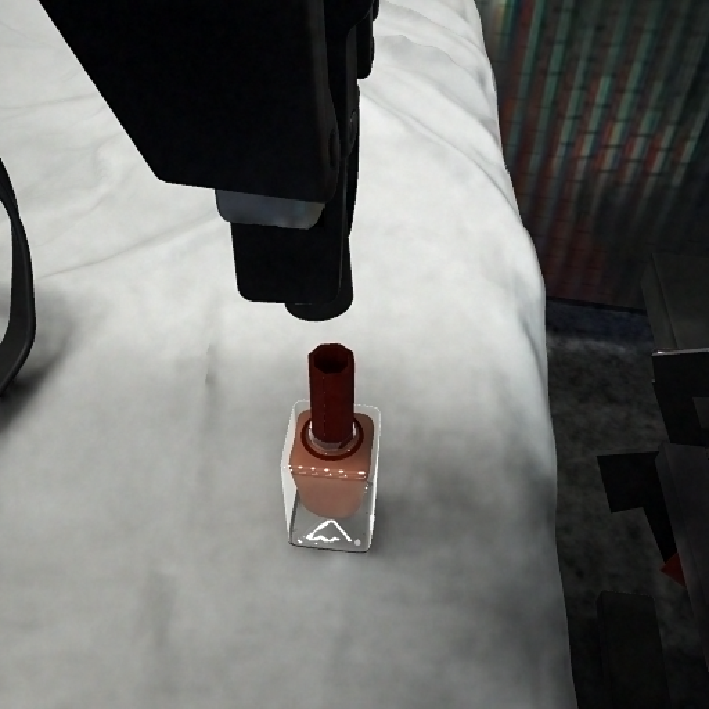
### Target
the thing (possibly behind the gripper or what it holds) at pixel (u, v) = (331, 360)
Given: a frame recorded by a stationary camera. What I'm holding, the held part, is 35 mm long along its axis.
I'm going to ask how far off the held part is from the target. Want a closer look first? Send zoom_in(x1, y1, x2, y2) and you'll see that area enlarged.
zoom_in(230, 220, 420, 410)
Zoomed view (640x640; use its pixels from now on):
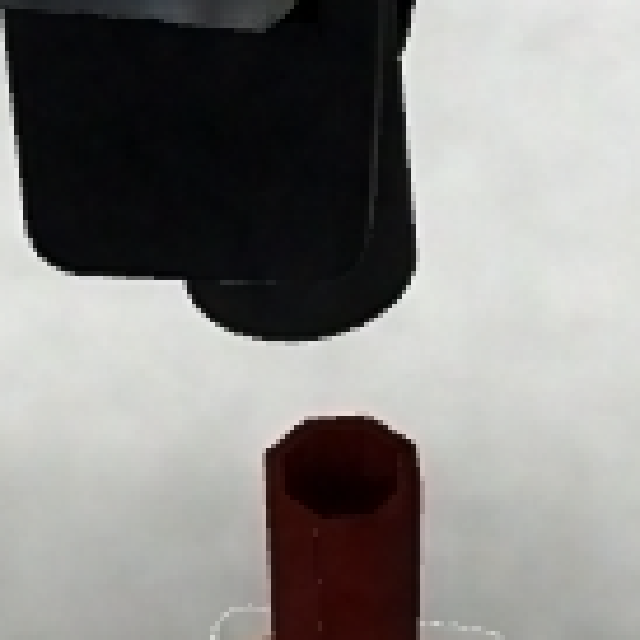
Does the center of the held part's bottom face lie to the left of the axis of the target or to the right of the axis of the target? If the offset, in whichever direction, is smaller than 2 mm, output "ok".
left
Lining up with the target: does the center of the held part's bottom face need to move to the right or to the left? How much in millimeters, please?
right, 3 mm
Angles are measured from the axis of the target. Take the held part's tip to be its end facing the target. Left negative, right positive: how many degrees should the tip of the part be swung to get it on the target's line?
-5°
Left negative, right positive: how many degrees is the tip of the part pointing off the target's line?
5°
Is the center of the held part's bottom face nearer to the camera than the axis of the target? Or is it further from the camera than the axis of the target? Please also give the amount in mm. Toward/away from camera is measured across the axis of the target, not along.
further, 2 mm
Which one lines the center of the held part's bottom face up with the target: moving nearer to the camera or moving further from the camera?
nearer
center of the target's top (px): [342, 471]
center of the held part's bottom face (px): [300, 264]
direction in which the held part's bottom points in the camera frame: [0.06, 0.70, 0.72]
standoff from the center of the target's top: 19 mm
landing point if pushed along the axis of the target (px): [306, 450]
